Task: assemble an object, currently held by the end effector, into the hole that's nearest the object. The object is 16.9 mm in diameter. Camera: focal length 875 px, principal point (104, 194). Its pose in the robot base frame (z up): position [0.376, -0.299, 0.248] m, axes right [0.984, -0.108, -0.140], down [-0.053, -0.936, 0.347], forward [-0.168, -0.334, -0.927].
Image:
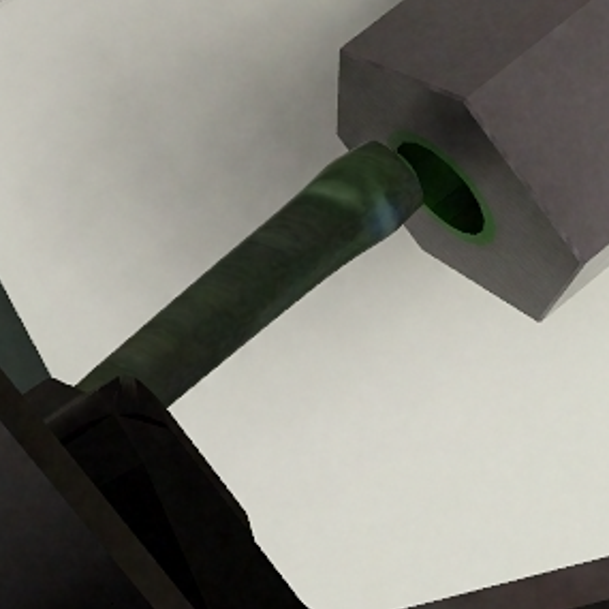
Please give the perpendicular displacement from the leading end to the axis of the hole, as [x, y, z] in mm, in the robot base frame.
[4.1, -6.7, 0.6]
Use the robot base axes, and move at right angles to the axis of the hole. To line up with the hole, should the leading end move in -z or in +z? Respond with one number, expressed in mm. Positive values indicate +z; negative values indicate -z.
0.6
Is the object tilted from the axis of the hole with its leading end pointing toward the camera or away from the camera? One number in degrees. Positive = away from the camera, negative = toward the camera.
0
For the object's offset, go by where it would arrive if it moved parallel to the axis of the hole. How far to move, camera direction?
2.6 mm away from the camera.
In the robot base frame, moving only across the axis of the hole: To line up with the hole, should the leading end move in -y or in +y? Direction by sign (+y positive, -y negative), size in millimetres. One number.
-6.7
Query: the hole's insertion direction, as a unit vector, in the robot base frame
[0.80, 0.45, -0.40]
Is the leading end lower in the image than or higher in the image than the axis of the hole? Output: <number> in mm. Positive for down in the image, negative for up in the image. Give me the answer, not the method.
-7.4
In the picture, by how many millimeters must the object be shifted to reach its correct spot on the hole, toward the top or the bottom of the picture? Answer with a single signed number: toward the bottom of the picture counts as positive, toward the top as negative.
+7.4 mm
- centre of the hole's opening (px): (438, 188)
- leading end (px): (400, 166)
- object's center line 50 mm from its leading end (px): (189, 337)
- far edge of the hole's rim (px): (421, 200)
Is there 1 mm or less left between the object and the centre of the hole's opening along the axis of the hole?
no
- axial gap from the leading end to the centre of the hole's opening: 3.7 mm
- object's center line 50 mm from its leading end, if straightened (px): (187, 334)
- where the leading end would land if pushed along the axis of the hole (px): (415, 154)
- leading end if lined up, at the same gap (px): (423, 200)
